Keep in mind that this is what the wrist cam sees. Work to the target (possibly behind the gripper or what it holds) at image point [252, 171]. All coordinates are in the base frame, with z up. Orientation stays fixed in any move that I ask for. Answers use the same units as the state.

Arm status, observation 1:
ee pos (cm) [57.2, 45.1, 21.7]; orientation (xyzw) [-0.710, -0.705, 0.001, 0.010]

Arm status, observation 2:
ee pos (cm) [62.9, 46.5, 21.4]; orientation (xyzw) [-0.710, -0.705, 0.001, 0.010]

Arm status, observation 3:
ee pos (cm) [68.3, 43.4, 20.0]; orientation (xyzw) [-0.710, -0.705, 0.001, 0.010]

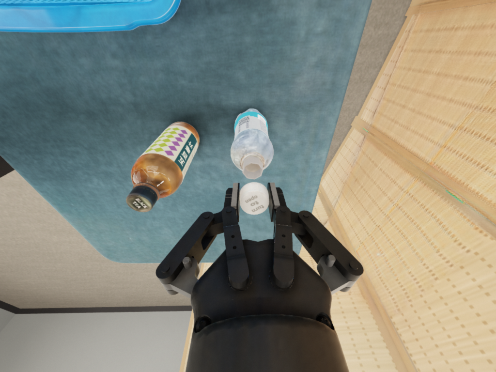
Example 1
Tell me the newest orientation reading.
[-0.710, -0.705, 0.001, 0.010]
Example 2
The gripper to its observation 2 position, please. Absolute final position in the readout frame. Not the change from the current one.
[62.9, 46.5, 21.4]
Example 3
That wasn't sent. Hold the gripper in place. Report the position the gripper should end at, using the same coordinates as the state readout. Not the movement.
[68.3, 43.4, 20.0]
